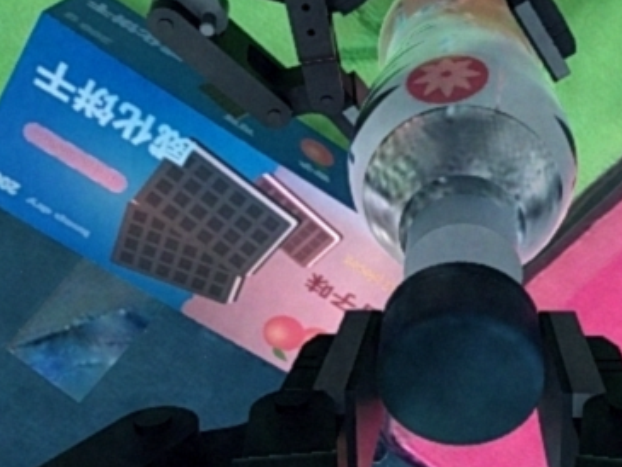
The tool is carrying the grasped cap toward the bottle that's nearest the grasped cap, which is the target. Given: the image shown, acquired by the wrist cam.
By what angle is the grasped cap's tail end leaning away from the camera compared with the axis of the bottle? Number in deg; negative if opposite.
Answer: +0.4
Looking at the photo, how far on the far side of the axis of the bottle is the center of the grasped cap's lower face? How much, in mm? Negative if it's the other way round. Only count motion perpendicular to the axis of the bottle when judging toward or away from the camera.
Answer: -2
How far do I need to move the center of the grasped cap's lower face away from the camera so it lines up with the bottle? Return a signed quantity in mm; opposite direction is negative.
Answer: +2
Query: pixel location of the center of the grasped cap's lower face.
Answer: (460, 328)
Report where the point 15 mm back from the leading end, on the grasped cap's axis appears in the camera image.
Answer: (459, 376)
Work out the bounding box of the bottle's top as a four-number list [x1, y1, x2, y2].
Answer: [404, 223, 522, 325]
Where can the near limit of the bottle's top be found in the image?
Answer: (462, 223)
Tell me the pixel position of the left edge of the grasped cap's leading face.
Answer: (381, 327)
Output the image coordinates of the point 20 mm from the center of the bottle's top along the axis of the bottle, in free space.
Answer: (463, 328)
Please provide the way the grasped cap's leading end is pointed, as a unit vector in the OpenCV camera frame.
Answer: [0.05, -0.44, 0.90]
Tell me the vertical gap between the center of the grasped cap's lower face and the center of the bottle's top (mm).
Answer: 22 mm
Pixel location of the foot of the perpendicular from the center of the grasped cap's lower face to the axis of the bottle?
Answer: (463, 335)
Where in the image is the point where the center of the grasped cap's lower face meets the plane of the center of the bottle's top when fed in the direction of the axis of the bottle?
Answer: (460, 270)
